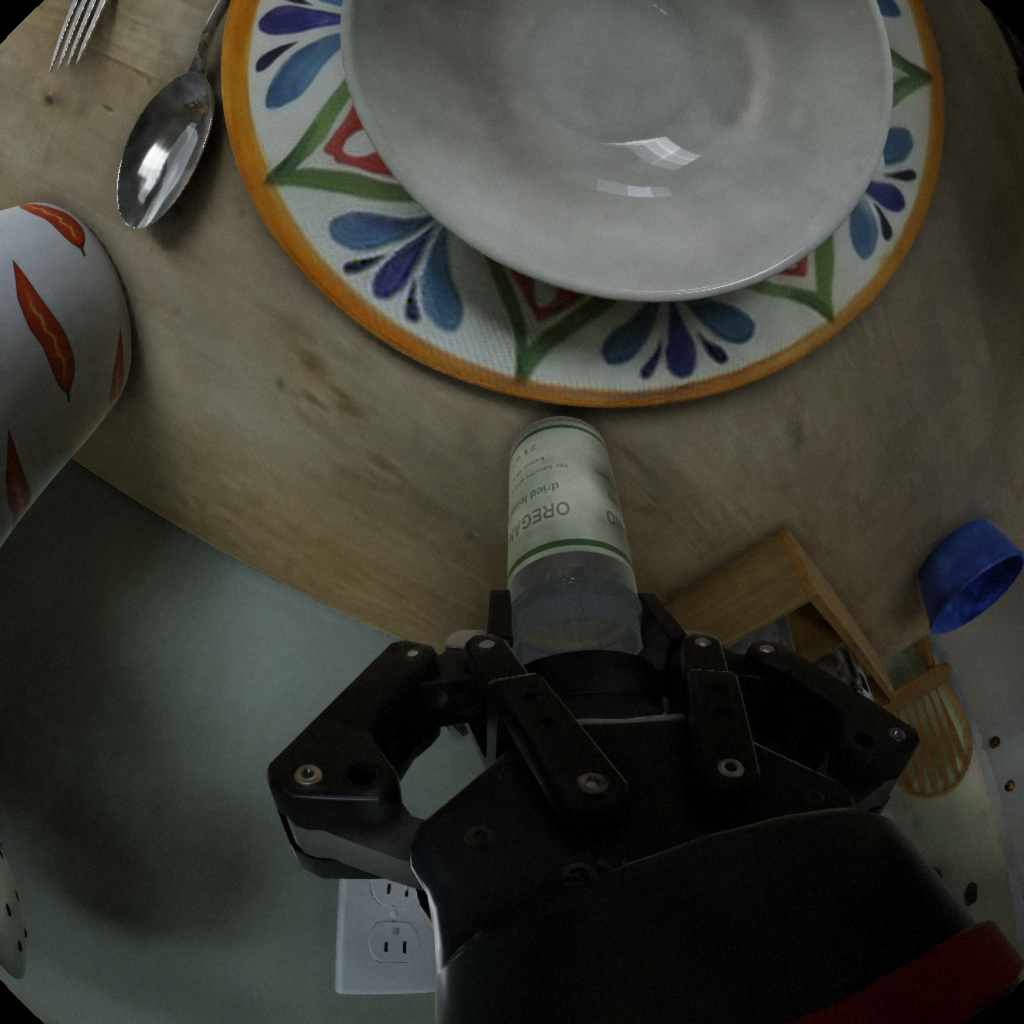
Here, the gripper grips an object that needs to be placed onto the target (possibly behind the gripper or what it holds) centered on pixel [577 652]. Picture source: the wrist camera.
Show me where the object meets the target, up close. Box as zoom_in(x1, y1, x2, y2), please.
zoom_in(440, 520, 680, 760)
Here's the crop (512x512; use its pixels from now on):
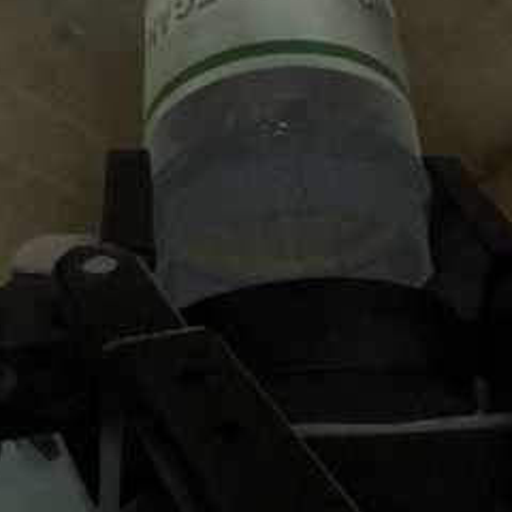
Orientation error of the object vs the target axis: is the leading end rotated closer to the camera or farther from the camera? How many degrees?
0 degrees
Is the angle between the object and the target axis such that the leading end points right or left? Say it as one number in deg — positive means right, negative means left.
0
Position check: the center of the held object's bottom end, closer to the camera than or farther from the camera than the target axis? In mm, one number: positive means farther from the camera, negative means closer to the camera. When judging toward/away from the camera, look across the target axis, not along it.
+3.0
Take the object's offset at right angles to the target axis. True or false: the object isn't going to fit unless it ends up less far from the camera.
True
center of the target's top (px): [292, 281]
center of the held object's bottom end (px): [300, 357]
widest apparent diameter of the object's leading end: 335 px
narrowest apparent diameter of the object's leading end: 140 px
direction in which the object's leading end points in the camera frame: [-0.01, -0.69, 0.72]
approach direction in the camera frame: [0.00, -0.69, 0.72]
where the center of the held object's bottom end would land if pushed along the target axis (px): [294, 290]
